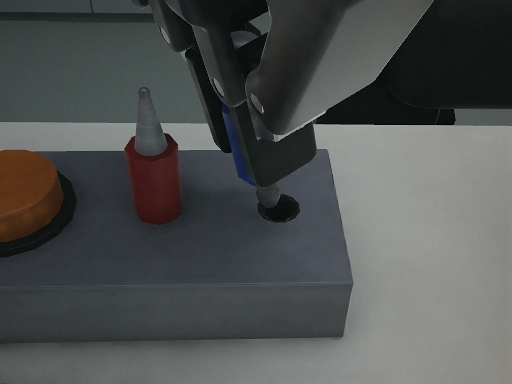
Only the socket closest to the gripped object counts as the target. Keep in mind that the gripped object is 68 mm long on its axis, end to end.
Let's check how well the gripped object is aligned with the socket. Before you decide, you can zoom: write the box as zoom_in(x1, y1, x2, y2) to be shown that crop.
zoom_in(230, 150, 330, 250)
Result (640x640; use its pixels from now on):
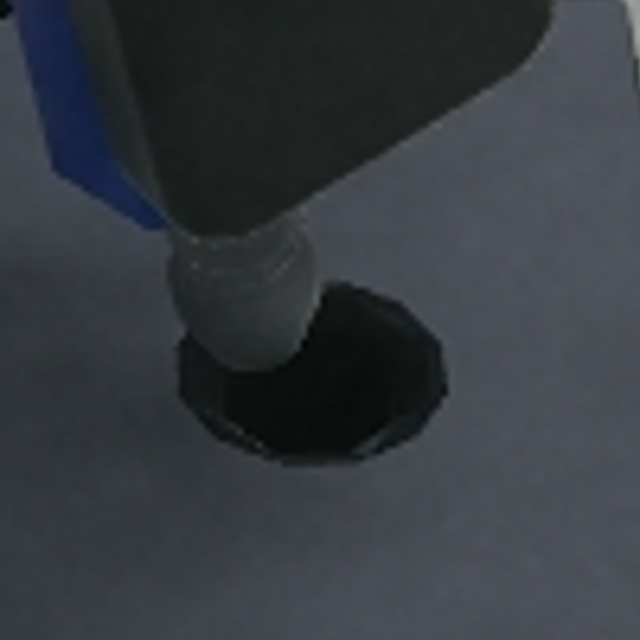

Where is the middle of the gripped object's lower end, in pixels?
(257, 339)

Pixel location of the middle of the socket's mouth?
(311, 370)

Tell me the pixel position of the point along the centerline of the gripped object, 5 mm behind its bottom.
(244, 278)

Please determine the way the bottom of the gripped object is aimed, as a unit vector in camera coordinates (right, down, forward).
[0.15, 0.65, 0.74]

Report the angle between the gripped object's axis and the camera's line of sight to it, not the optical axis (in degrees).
41°

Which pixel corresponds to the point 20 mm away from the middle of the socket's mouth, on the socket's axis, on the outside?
(325, 91)

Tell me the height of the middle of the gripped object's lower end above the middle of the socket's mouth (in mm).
7 mm

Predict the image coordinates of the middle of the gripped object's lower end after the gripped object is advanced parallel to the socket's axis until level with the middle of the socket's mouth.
(253, 429)

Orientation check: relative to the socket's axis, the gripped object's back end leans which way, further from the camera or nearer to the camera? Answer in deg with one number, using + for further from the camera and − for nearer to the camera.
-7

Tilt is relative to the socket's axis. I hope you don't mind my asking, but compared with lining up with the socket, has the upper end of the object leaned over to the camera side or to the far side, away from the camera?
Camera side

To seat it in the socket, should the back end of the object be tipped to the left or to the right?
right

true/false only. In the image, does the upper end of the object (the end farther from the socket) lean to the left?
true

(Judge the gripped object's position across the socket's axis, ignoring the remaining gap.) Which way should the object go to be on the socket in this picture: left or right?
right

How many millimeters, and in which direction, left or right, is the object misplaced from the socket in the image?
3 mm, left

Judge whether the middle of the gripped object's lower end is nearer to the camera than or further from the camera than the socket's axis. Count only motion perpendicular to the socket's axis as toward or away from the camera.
nearer
